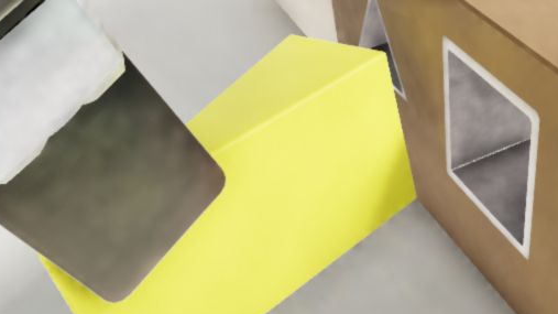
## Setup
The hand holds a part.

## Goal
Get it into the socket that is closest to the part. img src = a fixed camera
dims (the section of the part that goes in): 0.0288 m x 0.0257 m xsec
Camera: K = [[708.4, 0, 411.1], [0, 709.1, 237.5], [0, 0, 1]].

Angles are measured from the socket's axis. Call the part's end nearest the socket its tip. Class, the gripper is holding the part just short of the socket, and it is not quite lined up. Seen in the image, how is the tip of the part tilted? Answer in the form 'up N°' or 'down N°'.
up 10°
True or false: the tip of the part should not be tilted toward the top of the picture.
True
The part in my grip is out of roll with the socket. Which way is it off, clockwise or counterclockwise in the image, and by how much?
Counterclockwise, by 12°.
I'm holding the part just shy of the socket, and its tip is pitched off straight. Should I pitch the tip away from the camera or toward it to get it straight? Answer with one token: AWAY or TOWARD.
TOWARD
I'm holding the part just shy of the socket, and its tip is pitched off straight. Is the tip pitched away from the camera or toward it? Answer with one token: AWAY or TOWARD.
AWAY
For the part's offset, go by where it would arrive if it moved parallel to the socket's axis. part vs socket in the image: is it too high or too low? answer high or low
high
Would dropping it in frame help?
Yes
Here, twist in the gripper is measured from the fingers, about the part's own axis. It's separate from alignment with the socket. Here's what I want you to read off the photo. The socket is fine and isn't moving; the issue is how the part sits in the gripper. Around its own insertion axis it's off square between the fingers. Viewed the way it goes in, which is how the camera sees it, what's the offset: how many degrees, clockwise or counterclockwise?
8 degrees counterclockwise
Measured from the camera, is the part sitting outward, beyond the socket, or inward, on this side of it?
Outward
